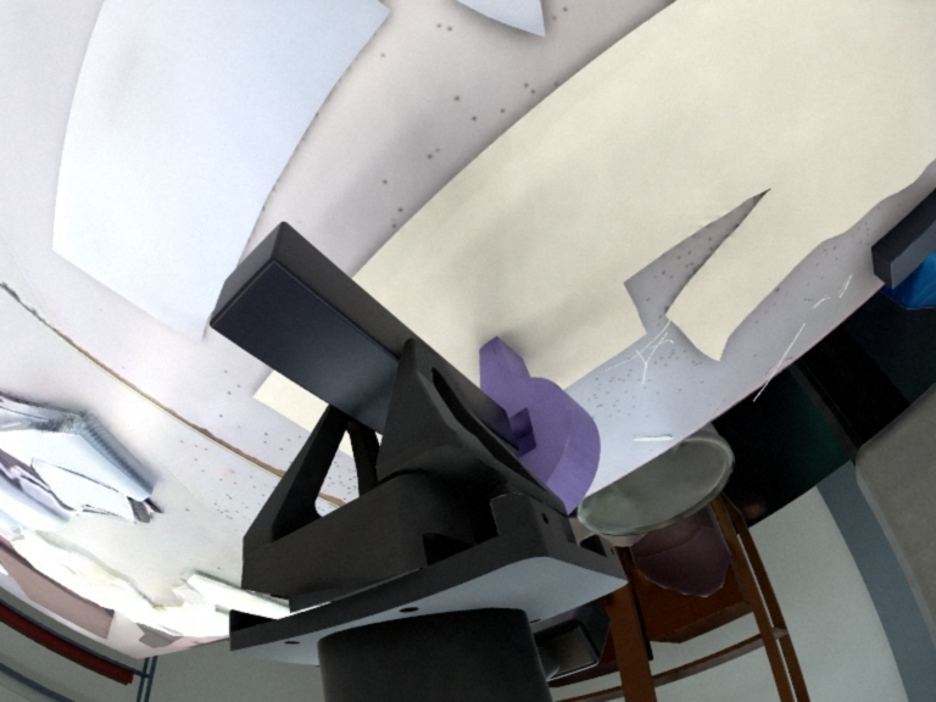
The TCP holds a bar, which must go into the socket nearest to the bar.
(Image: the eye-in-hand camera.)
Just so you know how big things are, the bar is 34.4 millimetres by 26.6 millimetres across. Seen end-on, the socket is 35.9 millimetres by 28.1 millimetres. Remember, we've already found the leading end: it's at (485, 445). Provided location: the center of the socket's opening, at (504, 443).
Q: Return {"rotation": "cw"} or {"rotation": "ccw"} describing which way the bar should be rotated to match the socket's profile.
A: {"rotation": "cw"}
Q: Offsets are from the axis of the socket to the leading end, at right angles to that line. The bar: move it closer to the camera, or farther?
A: Closer
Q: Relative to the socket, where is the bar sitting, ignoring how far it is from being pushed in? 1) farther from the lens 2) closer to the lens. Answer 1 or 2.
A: 1
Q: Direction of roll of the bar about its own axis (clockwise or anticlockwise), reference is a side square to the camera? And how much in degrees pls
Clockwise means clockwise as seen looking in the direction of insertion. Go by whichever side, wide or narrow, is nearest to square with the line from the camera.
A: 32° clockwise
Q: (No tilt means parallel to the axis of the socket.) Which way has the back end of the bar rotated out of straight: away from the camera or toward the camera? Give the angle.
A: Toward the camera, 13°
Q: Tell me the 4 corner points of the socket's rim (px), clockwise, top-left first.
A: (476, 440), (527, 406), (536, 447), (481, 480)
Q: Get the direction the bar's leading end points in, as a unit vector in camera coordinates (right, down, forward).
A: [0.56, 0.51, 0.65]
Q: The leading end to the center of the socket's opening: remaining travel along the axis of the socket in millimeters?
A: 7 mm
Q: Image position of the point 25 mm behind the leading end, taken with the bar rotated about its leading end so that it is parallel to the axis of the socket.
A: (451, 423)
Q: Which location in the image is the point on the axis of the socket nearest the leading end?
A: (496, 437)
